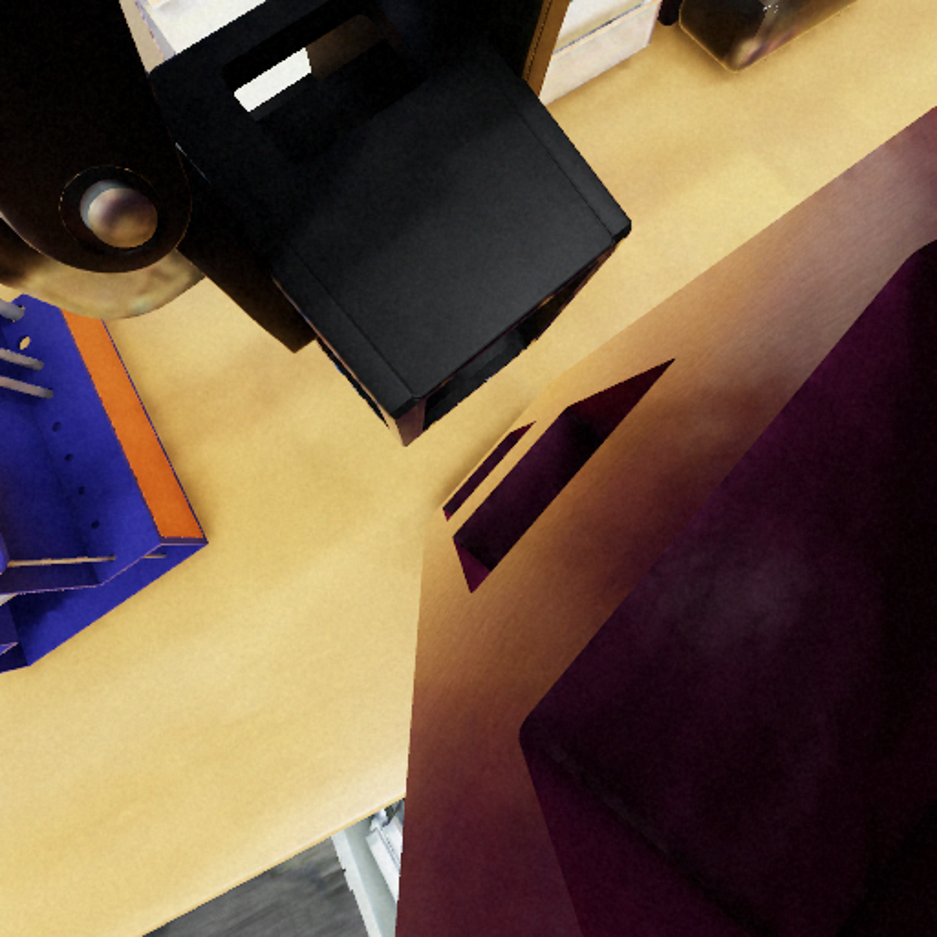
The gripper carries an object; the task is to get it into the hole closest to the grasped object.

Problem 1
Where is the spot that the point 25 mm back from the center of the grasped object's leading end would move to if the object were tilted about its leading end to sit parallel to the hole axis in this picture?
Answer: (393, 275)
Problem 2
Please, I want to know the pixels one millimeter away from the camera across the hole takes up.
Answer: 1.0
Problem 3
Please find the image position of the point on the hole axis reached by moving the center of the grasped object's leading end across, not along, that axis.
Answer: (459, 402)
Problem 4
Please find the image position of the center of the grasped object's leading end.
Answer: (490, 366)
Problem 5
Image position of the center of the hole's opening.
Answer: (533, 471)
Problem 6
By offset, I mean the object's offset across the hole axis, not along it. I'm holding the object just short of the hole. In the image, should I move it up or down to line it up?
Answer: down
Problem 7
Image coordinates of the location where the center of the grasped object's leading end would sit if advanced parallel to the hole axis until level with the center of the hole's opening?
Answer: (567, 438)
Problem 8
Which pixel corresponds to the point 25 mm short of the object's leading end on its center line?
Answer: (407, 263)
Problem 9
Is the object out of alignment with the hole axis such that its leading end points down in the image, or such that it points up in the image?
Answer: Down
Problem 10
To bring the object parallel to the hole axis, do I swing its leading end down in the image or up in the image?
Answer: Up
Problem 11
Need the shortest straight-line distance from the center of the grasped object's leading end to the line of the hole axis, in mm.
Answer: 9.4
